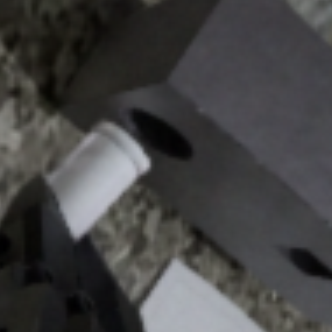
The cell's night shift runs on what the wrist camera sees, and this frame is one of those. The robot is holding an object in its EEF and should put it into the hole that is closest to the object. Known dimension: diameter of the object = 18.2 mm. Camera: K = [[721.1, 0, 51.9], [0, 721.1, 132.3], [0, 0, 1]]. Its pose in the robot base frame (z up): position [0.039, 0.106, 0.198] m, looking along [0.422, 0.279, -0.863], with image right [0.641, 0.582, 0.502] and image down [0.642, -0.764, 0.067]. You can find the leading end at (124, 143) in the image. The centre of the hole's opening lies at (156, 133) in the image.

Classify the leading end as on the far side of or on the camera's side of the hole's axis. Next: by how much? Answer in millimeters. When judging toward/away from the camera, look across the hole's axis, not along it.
Unclear from this view: probably between 6.0 mm to the camera's side and 6.0 mm to the far side. A closer look or another angle would help.
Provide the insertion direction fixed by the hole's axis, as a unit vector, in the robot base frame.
[-0.04, 1.00, 0.00]
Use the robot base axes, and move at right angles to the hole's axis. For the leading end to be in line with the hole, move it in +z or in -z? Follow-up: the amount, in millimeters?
+z, 4.1 mm
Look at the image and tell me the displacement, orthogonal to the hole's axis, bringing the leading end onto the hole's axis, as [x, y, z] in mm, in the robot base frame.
[4.0, 0.2, 4.1]
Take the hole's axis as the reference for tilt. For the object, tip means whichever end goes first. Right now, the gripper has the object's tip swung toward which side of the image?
Right
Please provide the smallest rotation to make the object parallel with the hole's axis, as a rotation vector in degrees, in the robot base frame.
[-8, 0, 7]
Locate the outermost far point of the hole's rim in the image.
(148, 145)
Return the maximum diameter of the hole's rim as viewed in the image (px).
86 px
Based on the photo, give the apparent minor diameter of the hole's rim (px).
29 px
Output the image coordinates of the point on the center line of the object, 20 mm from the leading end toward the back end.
(74, 196)
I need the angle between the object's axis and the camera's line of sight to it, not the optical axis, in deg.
75.3 deg
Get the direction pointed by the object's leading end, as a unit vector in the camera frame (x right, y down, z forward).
[0.69, -0.70, 0.20]
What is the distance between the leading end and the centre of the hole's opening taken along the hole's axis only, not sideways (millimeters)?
6.6 mm
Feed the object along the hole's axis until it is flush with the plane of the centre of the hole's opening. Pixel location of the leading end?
(137, 123)
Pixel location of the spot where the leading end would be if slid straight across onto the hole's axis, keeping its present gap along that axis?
(143, 153)
